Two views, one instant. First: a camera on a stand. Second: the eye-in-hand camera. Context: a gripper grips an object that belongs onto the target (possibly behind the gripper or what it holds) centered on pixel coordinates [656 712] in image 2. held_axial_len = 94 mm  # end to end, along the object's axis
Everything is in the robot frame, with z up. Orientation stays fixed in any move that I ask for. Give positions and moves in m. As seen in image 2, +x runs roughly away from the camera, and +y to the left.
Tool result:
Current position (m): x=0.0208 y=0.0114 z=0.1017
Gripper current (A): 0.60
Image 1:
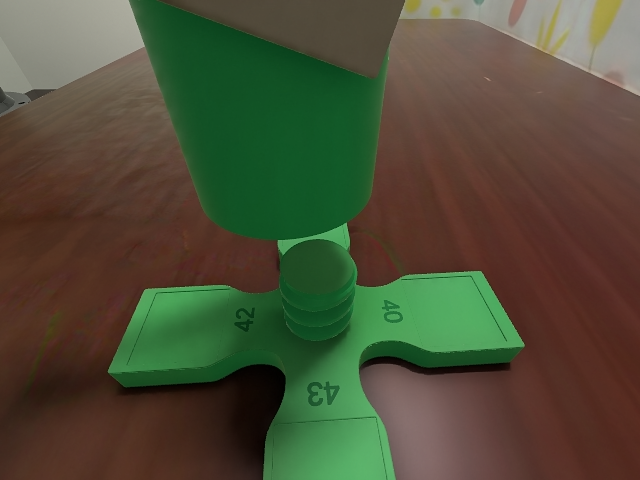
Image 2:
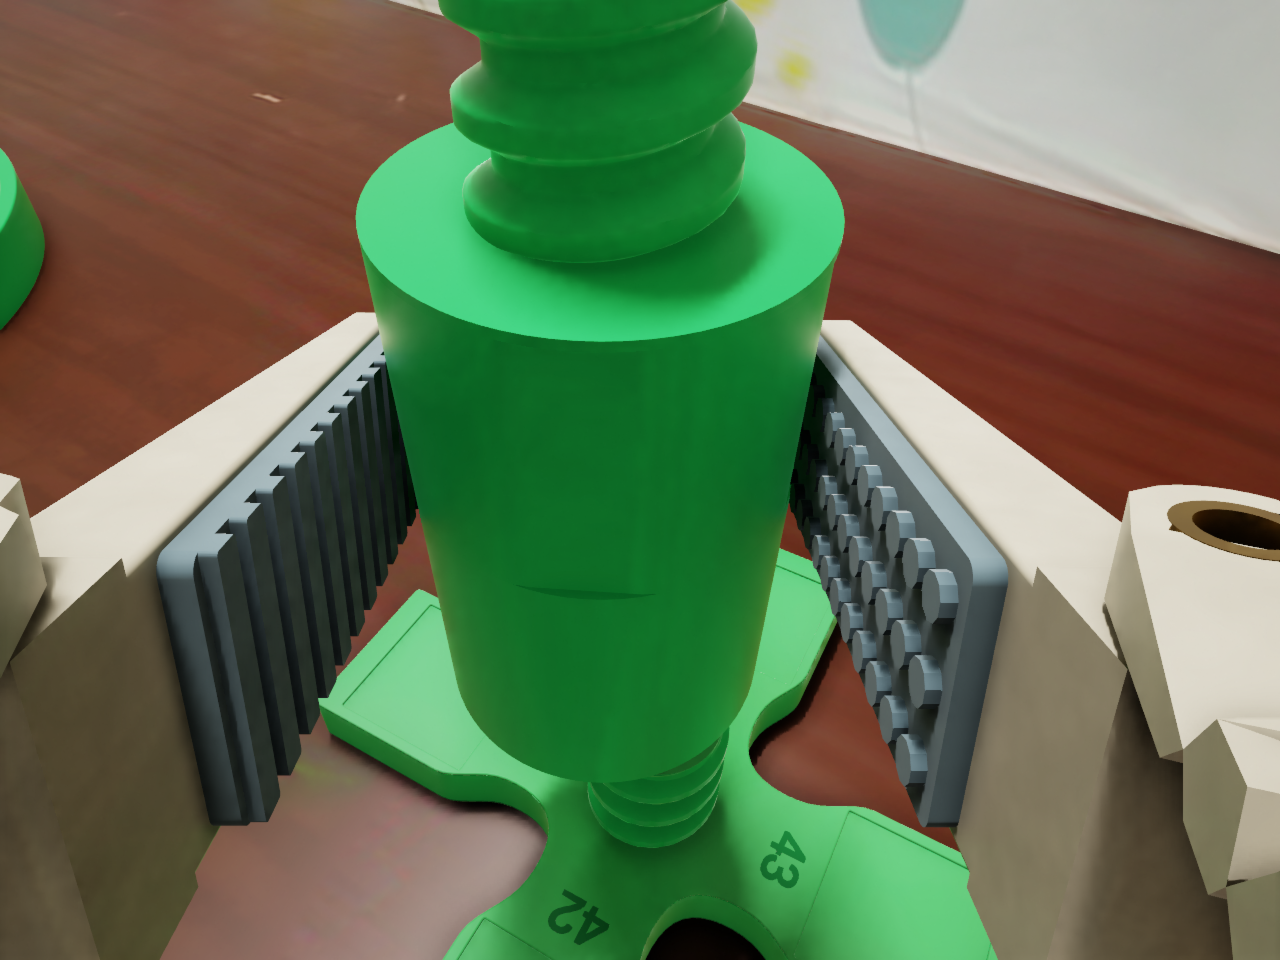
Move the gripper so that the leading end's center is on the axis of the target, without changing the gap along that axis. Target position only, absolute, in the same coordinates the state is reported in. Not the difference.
x=0.0232 y=0.0029 z=0.1017
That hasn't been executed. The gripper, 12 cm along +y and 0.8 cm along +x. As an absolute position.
x=0.0288 y=0.1314 z=0.1017
